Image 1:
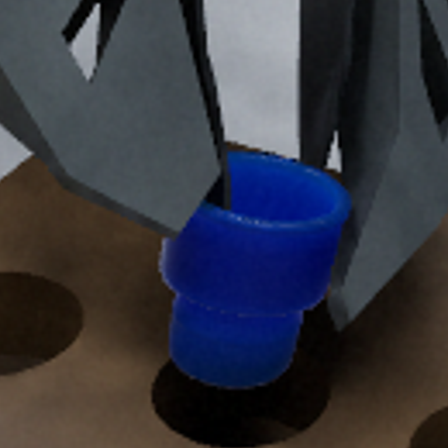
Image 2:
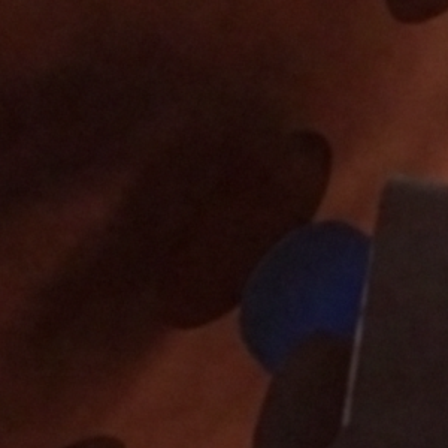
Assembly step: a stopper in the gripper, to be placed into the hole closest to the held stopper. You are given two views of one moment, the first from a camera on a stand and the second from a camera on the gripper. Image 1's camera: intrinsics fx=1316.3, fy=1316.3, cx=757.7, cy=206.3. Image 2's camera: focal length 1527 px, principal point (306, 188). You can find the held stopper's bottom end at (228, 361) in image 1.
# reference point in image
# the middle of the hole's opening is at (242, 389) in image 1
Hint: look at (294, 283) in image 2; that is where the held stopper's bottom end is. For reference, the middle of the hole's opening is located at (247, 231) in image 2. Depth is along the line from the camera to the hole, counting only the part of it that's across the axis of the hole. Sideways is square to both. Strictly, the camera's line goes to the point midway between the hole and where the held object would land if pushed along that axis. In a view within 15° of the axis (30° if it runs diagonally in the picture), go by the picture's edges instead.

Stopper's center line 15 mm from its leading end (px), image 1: (254, 229)
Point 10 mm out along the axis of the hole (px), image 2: (350, 318)
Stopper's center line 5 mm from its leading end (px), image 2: (342, 322)
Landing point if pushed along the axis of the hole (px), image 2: (248, 245)
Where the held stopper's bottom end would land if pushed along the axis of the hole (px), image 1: (227, 395)
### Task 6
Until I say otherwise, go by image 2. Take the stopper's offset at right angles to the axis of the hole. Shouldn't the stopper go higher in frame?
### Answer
Yes
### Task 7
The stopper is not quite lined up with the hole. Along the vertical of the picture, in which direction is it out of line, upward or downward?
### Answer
Downward
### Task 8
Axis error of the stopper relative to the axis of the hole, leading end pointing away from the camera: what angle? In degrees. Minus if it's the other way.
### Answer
11
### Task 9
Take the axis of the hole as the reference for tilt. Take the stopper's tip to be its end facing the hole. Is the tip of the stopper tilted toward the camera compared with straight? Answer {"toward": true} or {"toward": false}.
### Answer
{"toward": false}
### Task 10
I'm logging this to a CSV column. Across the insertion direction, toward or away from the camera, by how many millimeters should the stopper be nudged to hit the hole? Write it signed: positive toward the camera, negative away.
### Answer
1.6
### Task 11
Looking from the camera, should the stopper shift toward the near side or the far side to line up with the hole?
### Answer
Near side
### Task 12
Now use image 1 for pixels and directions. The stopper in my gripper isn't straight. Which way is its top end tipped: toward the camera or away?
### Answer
Away from the camera.
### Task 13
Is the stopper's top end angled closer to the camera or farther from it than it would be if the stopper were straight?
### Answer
It's angled farther from the camera.
